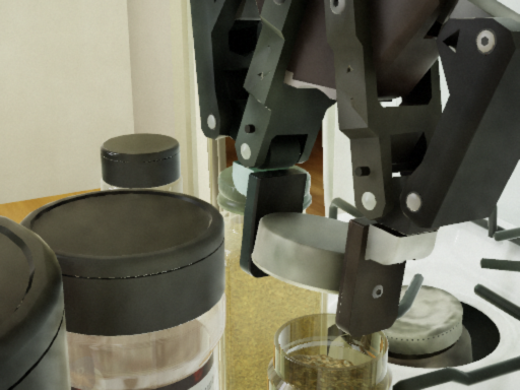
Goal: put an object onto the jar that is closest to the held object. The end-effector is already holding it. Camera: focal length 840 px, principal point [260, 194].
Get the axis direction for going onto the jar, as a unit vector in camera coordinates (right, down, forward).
[0.00, 0.94, 0.34]

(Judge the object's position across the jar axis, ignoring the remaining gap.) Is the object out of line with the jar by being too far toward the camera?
No

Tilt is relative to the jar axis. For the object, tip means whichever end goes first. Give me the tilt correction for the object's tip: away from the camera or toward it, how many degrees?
Away from the camera, 8°

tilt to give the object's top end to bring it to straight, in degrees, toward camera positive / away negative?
+8°

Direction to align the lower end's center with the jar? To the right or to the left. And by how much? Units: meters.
0.0051 m right

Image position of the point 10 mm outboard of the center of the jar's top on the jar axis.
[331, 313]

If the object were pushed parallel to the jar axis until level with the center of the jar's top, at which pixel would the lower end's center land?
[315, 337]

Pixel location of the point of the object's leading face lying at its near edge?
[318, 292]

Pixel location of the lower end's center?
[317, 270]

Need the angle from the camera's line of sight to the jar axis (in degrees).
61

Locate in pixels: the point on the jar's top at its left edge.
[273, 337]

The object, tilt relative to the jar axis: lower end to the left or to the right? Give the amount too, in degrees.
10° left

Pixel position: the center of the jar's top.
[330, 339]
